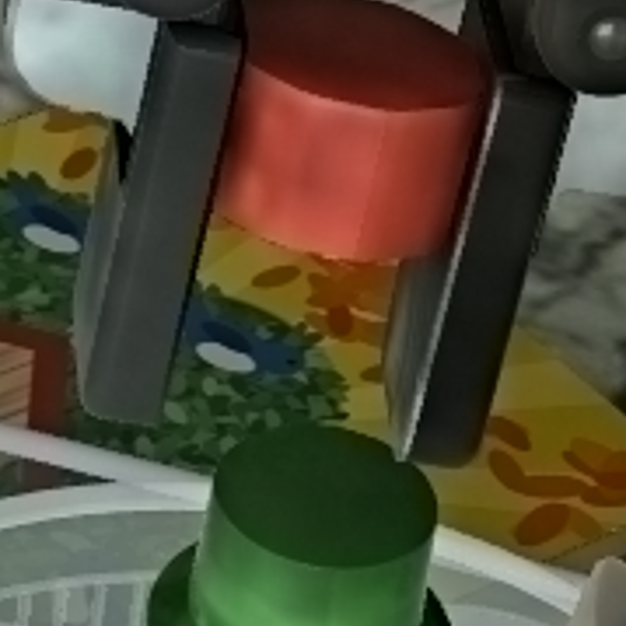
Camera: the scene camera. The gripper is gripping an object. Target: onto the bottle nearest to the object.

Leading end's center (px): (318, 196)
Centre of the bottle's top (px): (325, 494)
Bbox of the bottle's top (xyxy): [213, 422, 438, 569]
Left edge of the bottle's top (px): (211, 473)
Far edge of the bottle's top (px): (337, 424)
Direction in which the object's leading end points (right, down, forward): [-0.20, 0.87, 0.46]
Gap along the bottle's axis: 29.9 mm
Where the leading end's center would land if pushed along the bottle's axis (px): (271, 468)
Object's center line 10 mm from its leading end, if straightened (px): (335, 100)
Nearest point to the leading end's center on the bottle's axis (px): (375, 223)

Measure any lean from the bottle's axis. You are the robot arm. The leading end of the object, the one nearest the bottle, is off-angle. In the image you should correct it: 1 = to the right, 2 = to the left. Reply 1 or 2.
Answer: 1

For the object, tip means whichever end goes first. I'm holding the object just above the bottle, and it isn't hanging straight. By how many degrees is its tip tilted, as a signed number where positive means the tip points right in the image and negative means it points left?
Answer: -4°

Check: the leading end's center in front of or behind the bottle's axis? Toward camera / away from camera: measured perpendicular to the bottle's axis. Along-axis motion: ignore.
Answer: Behind

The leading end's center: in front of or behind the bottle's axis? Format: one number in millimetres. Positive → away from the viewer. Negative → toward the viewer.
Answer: 2.3

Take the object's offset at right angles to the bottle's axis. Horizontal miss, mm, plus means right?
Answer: -5.1 mm

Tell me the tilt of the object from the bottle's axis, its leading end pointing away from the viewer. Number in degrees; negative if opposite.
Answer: -9

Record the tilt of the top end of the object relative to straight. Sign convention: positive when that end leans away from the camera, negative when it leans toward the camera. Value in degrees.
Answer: 9°
